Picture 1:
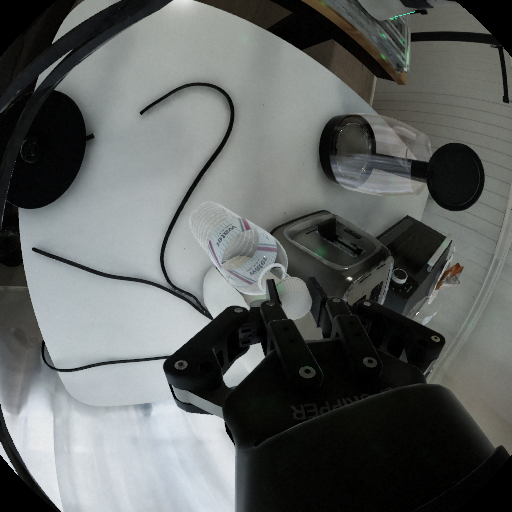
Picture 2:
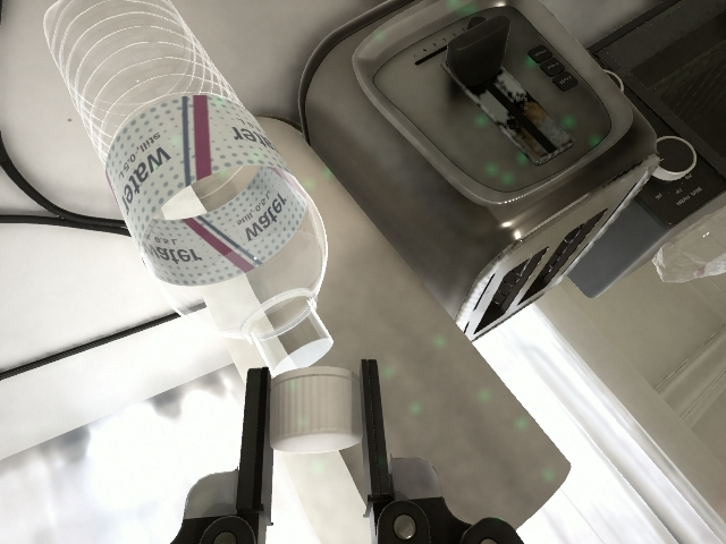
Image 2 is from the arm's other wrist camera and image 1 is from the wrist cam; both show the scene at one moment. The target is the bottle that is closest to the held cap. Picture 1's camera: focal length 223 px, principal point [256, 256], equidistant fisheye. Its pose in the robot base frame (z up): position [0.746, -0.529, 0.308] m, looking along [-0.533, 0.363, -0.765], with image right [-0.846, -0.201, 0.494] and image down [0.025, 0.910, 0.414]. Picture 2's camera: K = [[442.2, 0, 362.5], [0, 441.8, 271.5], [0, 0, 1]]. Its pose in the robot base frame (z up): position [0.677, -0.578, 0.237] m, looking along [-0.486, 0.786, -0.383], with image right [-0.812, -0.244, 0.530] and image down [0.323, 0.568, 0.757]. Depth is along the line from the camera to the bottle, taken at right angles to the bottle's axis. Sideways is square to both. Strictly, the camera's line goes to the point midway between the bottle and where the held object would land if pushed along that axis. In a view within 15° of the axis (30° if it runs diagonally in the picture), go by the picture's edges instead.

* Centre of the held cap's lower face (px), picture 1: [289, 292]
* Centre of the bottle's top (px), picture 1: [283, 288]
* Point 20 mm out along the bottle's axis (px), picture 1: [298, 302]
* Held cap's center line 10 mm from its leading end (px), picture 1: [292, 299]
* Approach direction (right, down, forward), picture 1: [-0.49, -0.41, 0.76]
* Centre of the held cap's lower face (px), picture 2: [314, 382]
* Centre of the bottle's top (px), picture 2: [303, 358]
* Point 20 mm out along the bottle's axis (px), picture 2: [334, 412]
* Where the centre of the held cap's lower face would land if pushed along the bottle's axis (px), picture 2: [300, 357]
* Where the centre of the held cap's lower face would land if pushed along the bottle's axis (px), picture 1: [282, 286]
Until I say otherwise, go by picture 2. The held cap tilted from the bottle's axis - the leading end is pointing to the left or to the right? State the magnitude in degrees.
26.4° right
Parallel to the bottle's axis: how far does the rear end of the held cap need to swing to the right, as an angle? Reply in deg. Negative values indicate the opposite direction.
26.4
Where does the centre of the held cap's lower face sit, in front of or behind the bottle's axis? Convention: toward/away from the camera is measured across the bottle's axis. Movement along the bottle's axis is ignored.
In front
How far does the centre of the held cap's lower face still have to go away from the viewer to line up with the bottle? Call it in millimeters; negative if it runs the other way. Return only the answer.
3
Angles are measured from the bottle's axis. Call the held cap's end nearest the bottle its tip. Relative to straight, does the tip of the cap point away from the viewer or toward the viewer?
away
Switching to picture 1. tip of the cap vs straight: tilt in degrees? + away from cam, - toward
+21.8°
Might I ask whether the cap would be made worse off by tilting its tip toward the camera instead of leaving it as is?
No
